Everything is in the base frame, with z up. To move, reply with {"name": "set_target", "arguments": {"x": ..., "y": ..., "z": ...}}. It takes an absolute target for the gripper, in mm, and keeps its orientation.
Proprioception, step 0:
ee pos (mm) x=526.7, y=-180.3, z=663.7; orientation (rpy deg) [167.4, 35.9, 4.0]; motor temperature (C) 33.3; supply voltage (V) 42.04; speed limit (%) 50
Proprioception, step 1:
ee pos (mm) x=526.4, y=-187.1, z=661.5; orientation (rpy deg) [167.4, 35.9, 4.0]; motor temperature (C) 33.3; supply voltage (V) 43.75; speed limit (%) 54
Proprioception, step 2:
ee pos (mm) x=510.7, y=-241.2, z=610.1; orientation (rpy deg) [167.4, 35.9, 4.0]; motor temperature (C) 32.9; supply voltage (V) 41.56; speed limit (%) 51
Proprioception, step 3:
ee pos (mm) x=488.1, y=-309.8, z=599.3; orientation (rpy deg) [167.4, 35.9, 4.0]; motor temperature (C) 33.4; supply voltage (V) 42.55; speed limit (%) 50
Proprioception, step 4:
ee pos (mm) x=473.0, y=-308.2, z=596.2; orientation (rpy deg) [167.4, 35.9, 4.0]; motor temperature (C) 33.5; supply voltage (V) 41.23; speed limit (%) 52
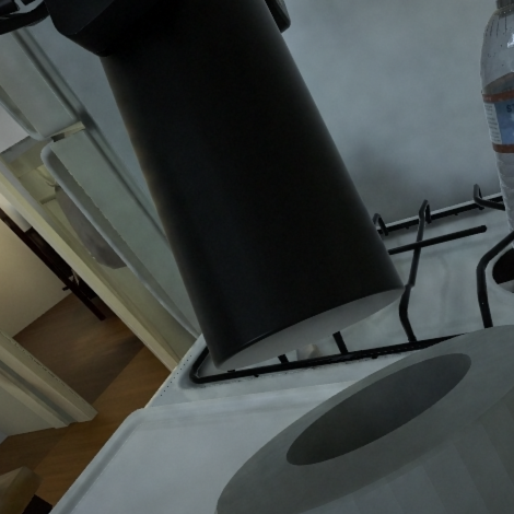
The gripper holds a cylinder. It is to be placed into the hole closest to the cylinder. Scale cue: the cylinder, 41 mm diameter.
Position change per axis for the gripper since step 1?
x=-53.4, y=-121.1, z=-65.3

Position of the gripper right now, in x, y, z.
x=473.0, y=-308.2, z=596.2
